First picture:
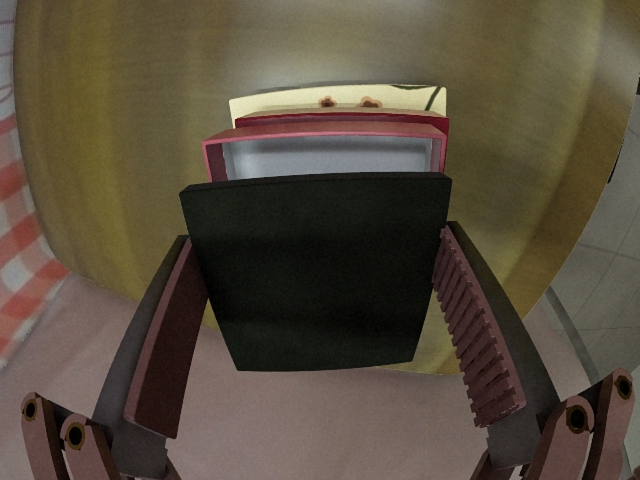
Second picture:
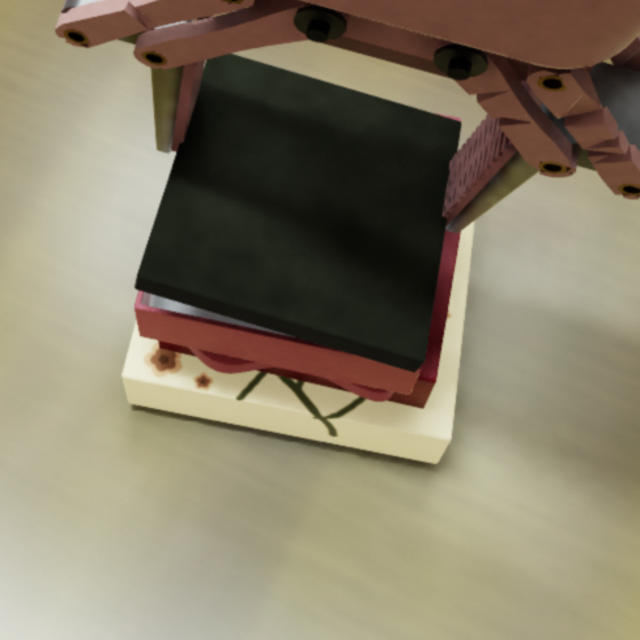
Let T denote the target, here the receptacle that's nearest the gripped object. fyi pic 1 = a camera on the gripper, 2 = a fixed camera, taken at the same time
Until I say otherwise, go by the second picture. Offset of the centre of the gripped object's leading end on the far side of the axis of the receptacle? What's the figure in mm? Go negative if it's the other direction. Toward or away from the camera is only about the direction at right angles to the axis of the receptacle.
-8
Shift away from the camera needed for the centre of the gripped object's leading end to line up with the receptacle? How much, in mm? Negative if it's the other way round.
8
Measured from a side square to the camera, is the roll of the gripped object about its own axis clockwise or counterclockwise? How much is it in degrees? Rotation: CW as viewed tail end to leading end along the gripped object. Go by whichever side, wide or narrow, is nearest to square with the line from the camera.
Counterclockwise, 9 degrees
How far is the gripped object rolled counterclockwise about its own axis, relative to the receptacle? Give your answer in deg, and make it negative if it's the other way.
0
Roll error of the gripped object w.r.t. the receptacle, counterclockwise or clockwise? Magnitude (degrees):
0 degrees
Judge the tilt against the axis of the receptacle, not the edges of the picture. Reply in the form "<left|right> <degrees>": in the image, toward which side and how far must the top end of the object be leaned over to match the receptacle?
left 10
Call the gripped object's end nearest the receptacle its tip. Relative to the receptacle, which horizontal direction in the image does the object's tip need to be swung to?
Right
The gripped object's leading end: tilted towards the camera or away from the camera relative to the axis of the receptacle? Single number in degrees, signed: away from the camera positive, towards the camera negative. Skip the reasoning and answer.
-3
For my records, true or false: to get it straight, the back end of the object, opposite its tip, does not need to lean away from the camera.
True
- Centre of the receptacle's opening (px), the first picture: (322, 246)
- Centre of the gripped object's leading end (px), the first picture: (320, 286)
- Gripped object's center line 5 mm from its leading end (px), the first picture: (321, 296)
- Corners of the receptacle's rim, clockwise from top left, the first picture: (204, 144), (443, 138), (411, 322), (247, 312)
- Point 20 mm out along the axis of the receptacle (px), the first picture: (314, 281)
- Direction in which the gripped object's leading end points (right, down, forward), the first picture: [-0.03, -0.48, 0.88]
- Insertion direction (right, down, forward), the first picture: [0.14, -0.54, 0.83]
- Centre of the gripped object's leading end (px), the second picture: (303, 208)
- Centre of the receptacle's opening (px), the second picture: (303, 208)
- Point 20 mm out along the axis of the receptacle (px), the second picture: (307, 173)
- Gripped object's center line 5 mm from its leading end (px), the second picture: (308, 198)
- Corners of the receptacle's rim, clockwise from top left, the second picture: (206, 75), (456, 120), (417, 364), (138, 304)
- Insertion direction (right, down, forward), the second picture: [0.04, 0.48, 0.88]
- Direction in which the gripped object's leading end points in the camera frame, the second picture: [-0.14, 0.49, 0.86]
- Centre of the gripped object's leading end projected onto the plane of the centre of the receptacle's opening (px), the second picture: (301, 231)
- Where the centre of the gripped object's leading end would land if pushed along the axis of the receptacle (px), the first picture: (325, 262)
